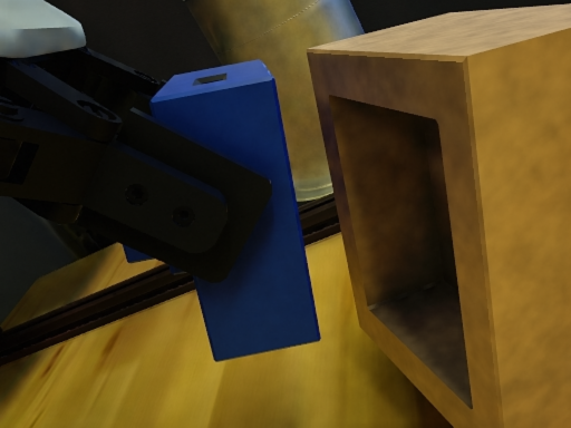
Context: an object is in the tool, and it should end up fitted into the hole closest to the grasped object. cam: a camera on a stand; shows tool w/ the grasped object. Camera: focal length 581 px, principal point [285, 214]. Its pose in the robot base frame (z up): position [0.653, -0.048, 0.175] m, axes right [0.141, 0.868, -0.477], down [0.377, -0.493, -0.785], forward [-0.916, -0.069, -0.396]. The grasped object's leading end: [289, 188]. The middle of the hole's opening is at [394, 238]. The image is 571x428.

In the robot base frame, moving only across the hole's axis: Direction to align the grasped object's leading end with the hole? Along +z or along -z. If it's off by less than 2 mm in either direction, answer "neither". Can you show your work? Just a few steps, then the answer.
Move down in the image ≈ 24.9 mm, along [0.43, -0.20, -0.88]
Move farther from the camera ≈ -16.1 mm, along [-0.89, -0.29, -0.36]
z: 24.9 × -0.88 + -16.1 × -0.36 = -16.1 mm
Final answer: -z

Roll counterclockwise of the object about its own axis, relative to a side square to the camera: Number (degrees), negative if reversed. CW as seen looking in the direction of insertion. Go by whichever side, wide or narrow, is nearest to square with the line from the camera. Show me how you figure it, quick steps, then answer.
Across its leading end, its midline runs from [267, 65] to [308, 295]
Square to the camera, that would run from [265, 68] to [312, 306]
So it's rolled about 17° clockwise
Final answer: -17

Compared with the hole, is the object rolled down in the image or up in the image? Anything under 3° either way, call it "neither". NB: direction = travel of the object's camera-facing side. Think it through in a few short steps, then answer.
Across its leading end, its midline runs from [267, 65] to [308, 295]
Matched to the hole, that would run from [267, 65] to [308, 294]
So it's rolled about 1° up in the image
Final answer: neither

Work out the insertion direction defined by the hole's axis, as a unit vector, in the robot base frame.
[-0.18, 0.94, -0.30]

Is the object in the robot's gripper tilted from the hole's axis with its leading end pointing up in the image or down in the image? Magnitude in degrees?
7° down

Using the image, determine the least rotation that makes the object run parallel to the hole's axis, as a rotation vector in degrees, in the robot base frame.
[1, 4, 12]

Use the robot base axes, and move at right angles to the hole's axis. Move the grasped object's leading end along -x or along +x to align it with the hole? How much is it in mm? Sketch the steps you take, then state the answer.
Move down in the image ≈ 24.9 mm, along [0.43, -0.20, -0.88]
Move farther from the camera ≈ -16.1 mm, along [-0.89, -0.29, -0.36]
x: 24.9 × 0.43 + -16.1 × -0.89 = 25.0 mm
Final answer: 25.0 mm +x

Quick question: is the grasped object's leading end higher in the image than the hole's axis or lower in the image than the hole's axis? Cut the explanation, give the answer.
Higher

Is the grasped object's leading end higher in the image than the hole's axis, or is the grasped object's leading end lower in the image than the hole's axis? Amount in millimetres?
24.9 mm higher

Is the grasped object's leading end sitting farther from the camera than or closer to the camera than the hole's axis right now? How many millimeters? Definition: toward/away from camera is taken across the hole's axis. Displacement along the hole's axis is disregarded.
16.1 mm farther

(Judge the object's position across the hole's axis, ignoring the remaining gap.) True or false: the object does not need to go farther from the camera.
True

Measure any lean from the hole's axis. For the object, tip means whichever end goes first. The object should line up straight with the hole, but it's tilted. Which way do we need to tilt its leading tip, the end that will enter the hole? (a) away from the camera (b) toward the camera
a

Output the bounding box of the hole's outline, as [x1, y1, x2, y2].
[328, 94, 473, 411]

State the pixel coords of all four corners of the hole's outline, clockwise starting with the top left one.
[328, 94], [437, 119], [473, 411], [368, 309]

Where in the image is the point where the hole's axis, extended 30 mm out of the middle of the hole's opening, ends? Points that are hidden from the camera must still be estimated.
[302, 270]

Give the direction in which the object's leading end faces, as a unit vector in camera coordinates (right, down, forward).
[0.98, -0.19, 0.03]

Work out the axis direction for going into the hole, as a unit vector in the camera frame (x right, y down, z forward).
[0.93, -0.30, 0.22]

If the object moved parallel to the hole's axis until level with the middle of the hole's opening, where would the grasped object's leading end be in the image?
[351, 169]

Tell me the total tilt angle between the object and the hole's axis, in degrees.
13
